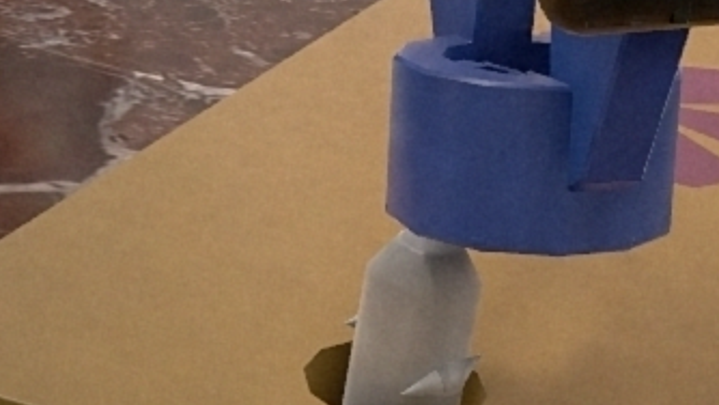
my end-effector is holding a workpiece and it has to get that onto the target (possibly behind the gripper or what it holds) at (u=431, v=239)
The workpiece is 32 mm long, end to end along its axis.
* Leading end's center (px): (530, 218)
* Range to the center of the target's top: 14.6 cm
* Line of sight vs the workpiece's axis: 74.7°
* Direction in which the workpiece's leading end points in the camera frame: [-0.07, 0.98, 0.18]
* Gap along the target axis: 6 mm
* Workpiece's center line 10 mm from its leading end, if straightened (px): (555, 95)
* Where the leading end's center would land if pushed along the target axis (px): (517, 286)
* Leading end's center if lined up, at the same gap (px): (443, 174)
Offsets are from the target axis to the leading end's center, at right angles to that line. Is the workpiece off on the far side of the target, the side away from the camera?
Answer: No
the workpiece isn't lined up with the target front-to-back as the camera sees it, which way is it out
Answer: forward, toward the camera
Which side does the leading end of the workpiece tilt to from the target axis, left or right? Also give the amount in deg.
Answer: Right, 7.3°
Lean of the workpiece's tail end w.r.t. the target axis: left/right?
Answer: Left
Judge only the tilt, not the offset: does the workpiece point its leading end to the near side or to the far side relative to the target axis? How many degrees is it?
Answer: Near side, 7.2°
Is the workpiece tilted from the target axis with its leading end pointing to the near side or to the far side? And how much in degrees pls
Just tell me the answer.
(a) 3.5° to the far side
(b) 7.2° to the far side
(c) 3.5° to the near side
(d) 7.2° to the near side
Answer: d
